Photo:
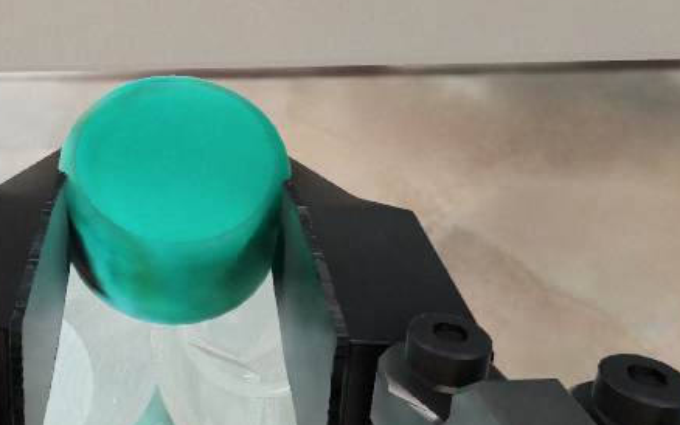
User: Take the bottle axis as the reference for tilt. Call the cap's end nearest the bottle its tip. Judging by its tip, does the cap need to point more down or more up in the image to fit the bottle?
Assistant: up
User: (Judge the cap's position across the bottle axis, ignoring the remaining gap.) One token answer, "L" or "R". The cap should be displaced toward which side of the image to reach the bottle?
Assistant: R
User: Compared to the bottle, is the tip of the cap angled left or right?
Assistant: Left.
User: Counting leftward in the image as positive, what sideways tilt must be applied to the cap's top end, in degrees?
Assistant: 19°
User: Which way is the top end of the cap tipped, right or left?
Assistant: It's tipped right.
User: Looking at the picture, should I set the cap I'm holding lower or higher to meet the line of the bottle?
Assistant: lower
